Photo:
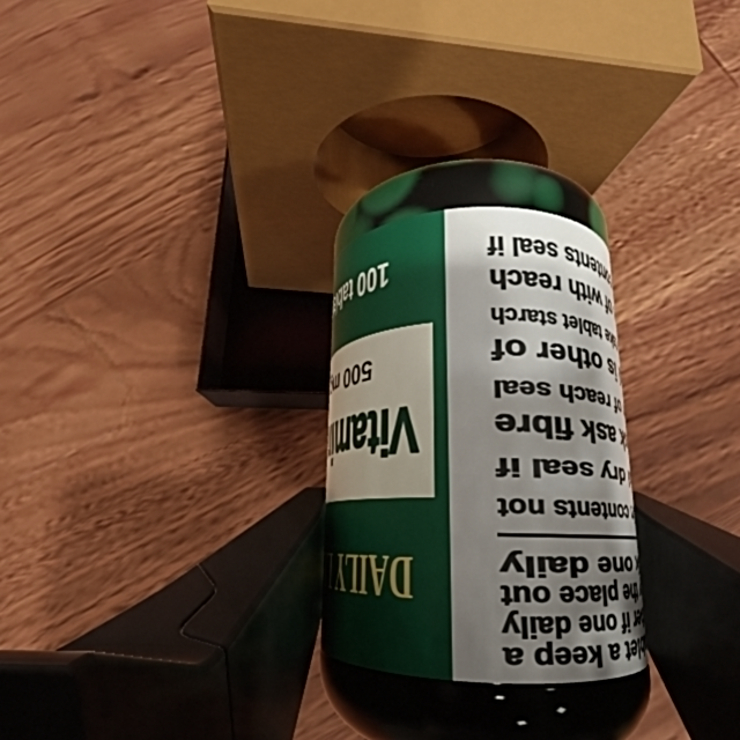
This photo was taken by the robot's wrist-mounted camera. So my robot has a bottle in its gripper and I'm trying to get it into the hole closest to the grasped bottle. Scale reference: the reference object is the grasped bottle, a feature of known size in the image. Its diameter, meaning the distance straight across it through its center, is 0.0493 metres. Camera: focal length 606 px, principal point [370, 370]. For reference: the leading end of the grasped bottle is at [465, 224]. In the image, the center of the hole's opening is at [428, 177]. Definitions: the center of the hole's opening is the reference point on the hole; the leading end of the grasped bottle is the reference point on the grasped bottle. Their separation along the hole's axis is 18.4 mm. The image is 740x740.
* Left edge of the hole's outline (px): [315, 182]
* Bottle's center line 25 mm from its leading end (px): [469, 349]
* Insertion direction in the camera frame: [0.03, -0.96, 0.28]
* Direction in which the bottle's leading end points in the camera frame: [0.02, -0.96, 0.27]
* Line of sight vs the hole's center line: 56 degrees
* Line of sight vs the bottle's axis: 61 degrees
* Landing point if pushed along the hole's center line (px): [464, 141]
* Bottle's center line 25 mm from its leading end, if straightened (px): [467, 349]

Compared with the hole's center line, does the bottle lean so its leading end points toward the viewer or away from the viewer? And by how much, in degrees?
Toward, 1 degree

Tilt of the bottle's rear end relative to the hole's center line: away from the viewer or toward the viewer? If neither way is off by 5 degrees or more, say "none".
none

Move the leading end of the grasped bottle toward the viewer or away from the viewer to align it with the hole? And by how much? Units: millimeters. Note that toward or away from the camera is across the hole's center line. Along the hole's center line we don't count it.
Away, 11.6 mm

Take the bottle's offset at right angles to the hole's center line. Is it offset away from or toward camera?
Toward

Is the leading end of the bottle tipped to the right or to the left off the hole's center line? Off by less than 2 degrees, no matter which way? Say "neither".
neither
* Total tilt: 1 degree
